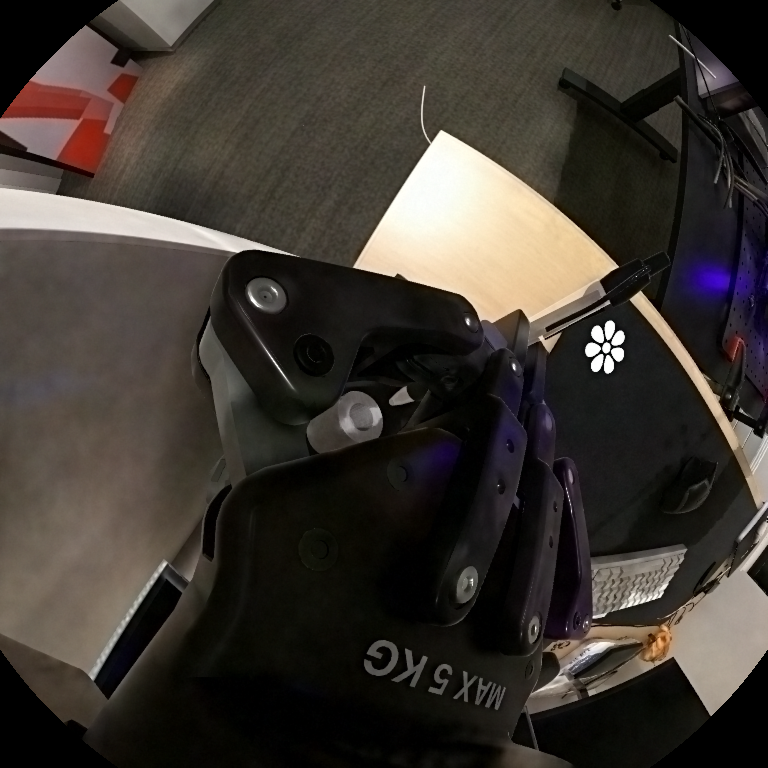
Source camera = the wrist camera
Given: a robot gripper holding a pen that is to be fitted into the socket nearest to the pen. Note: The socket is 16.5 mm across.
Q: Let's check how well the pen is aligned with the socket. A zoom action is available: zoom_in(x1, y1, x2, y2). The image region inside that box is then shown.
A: zoom_in(350, 370, 450, 470)
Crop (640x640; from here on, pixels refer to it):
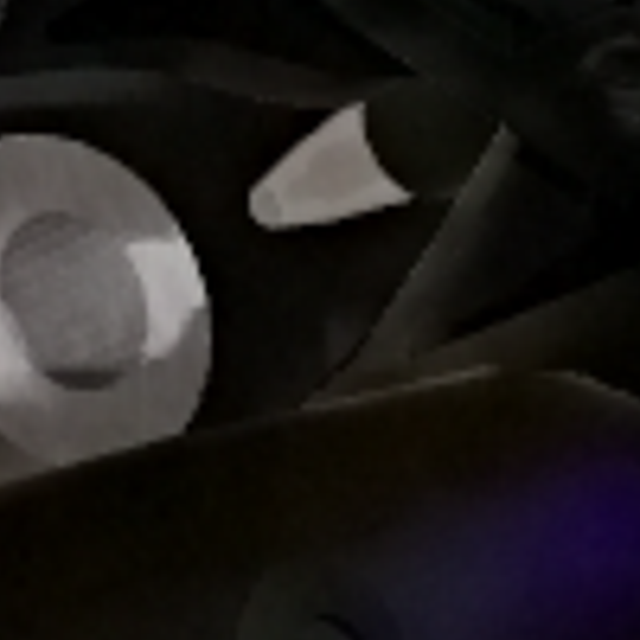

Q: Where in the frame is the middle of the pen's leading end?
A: [265, 207]

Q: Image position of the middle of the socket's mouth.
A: [74, 300]

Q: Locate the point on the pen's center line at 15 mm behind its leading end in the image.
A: [392, 144]

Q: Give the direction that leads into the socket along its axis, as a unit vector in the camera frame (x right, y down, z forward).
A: [-0.63, 0.35, 0.69]

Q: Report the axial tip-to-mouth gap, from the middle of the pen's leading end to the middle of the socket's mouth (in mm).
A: 23 mm

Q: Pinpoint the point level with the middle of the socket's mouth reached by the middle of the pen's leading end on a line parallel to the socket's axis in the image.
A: [101, 286]

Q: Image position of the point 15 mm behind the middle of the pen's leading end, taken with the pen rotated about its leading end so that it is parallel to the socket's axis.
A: [390, 146]

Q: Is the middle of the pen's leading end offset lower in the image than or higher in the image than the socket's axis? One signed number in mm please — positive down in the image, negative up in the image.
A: 0

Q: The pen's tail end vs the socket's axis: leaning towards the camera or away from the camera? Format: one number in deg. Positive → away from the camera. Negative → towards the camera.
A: 1

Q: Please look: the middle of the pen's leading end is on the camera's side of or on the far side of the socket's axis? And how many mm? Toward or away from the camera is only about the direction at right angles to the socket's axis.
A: far side, 4 mm

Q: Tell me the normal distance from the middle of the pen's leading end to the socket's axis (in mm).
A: 4 mm
